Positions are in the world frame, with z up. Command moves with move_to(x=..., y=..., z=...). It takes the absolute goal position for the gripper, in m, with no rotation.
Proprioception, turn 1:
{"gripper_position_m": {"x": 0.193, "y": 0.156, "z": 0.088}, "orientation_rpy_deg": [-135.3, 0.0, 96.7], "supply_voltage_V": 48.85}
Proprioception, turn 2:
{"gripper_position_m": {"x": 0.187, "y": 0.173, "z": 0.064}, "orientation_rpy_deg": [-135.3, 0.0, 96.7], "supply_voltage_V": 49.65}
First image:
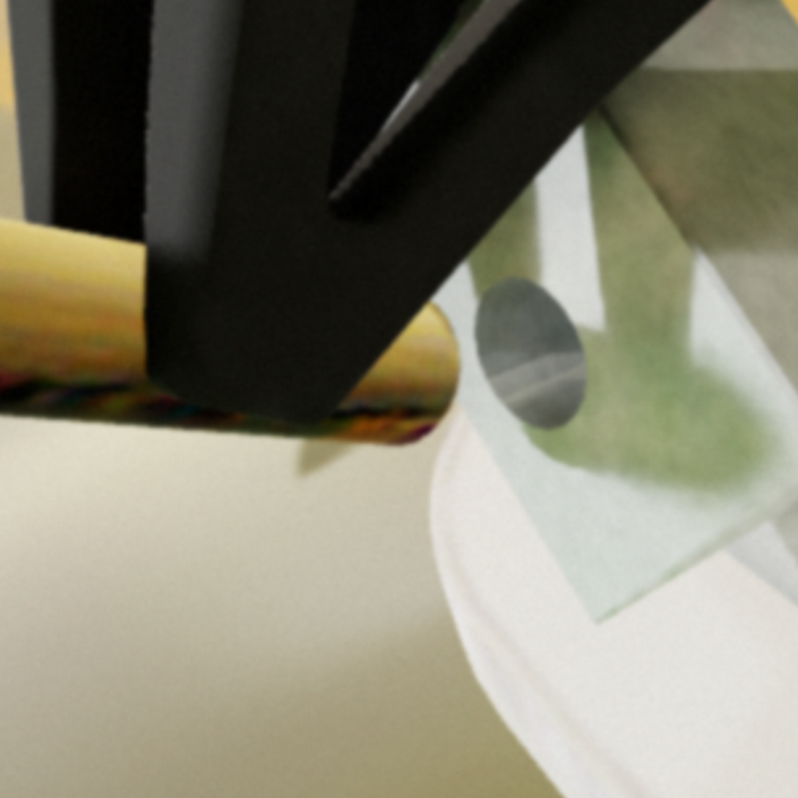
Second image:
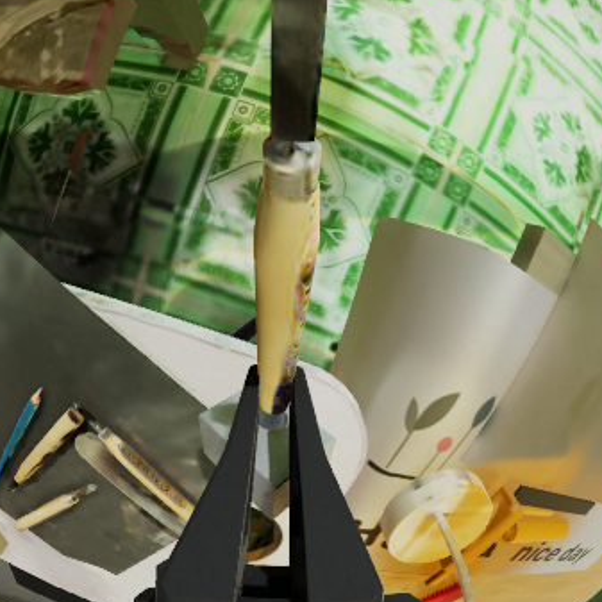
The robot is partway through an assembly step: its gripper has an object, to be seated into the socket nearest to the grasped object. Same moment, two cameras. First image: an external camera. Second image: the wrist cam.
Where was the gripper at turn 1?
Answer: {"x": 0.193, "y": 0.156, "z": 0.088}

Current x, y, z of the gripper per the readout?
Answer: {"x": 0.187, "y": 0.173, "z": 0.064}

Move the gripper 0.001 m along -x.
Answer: move_to(x=0.186, y=0.173, z=0.064)
